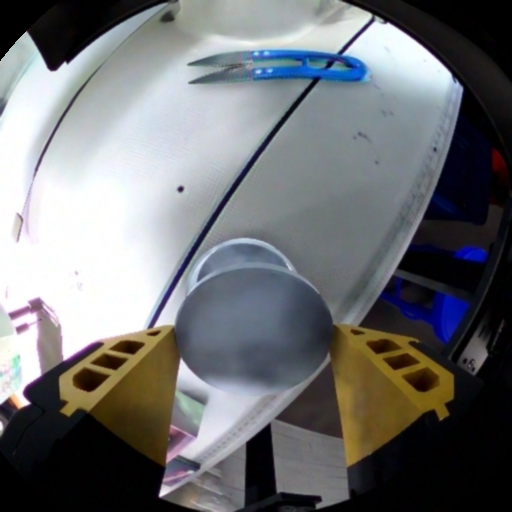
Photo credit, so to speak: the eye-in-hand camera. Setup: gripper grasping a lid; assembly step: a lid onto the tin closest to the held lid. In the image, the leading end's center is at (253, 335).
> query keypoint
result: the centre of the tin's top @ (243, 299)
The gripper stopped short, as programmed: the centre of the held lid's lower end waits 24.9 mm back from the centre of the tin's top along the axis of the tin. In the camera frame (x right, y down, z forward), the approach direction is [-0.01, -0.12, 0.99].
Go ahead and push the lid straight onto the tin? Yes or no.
No. Tilt the lid's tail end 8° towards the camera, pivoting on its leading end. Move the lid 0.006 m left and 0.008 m towards the camera. Then guide it straight on.
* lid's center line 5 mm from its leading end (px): (253, 342)
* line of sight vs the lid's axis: 35°
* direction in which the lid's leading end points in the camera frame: [-0.01, -0.26, 0.97]
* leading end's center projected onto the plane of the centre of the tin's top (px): (253, 315)
